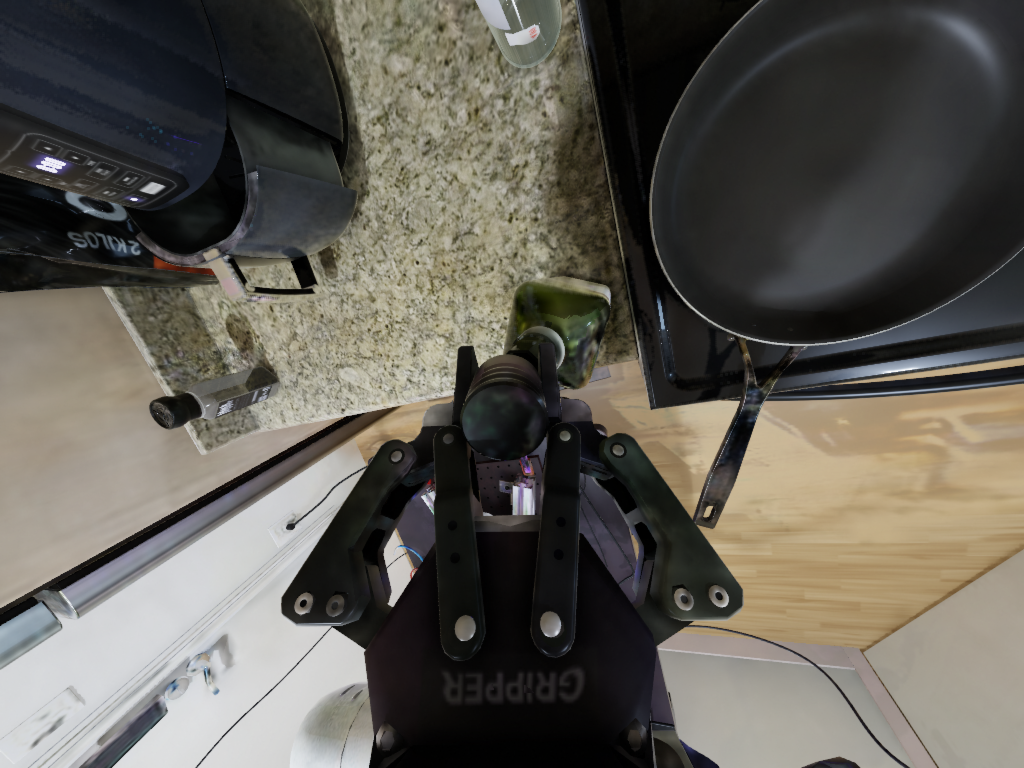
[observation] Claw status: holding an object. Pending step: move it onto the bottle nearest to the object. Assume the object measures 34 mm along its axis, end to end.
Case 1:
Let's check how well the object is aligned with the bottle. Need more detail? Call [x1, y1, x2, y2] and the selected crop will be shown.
[430, 320, 590, 480]
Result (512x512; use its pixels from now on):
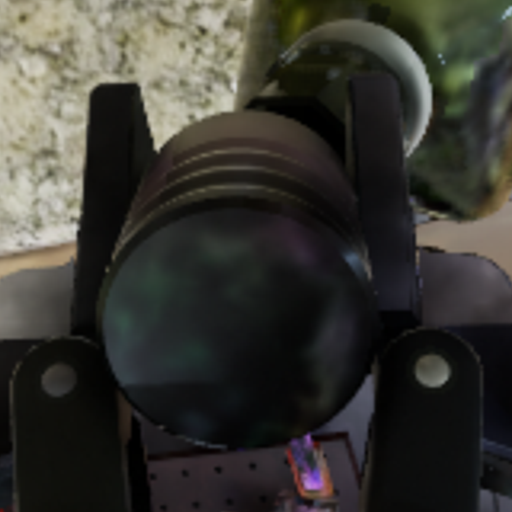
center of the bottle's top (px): [289, 169]
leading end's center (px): [247, 217]
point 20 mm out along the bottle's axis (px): [253, 210]
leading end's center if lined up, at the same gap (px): [247, 217]
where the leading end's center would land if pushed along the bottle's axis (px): [289, 169]
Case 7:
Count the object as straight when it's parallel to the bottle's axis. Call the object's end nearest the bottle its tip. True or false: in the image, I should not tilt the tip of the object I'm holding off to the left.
True
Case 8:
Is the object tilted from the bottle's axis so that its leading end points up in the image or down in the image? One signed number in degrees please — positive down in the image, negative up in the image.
-1.2
